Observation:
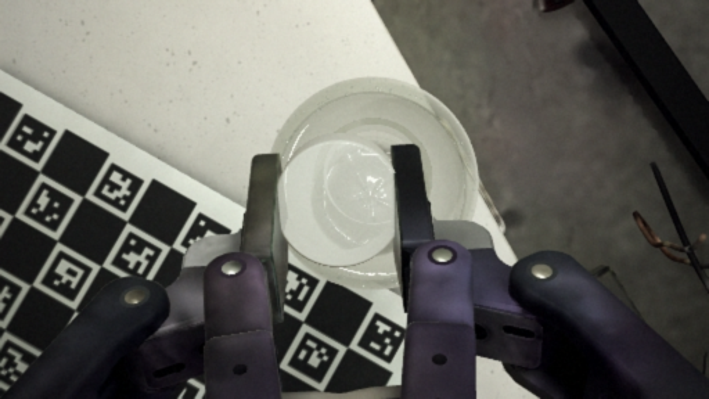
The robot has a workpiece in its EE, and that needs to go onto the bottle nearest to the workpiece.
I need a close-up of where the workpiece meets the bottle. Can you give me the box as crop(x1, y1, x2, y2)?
crop(200, 60, 520, 380)
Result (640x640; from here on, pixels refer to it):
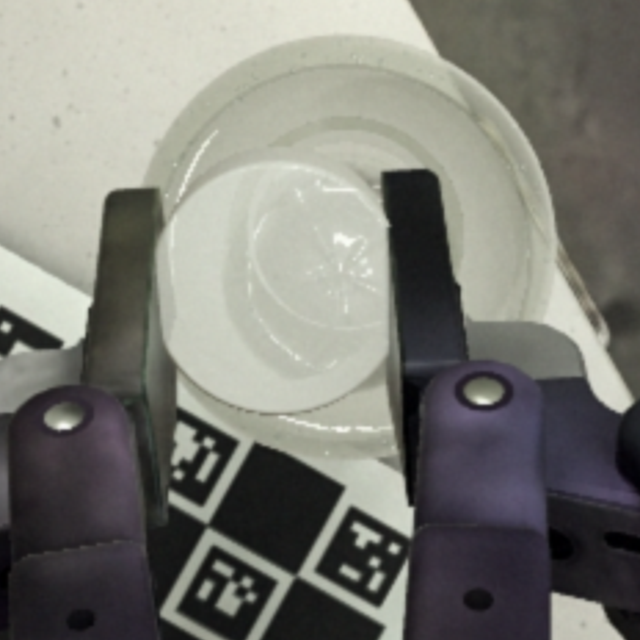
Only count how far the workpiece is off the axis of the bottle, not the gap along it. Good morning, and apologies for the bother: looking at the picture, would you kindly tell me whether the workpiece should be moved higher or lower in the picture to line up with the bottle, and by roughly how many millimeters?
Higher, by 4.7 mm
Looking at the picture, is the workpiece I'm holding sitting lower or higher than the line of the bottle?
lower
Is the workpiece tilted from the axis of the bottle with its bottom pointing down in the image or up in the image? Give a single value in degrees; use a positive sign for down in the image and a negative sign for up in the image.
-11
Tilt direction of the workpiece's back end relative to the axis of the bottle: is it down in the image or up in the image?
Down
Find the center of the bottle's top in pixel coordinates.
(345, 234)
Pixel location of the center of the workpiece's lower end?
(279, 264)
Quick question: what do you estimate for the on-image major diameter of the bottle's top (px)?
240 px
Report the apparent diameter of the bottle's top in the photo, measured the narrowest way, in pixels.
237 px
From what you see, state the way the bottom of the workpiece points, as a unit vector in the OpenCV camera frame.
[-0.01, -0.18, 0.98]
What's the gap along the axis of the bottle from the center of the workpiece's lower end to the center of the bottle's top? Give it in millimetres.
Hard to tell when looking along the axis: roughly 4 to 28 mm. A look from the side would help.
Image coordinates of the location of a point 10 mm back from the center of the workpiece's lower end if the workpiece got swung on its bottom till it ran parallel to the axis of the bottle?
(276, 262)
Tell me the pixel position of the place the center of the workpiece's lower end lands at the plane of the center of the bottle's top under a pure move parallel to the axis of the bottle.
(285, 269)
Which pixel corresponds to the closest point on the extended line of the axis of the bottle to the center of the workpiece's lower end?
(347, 226)
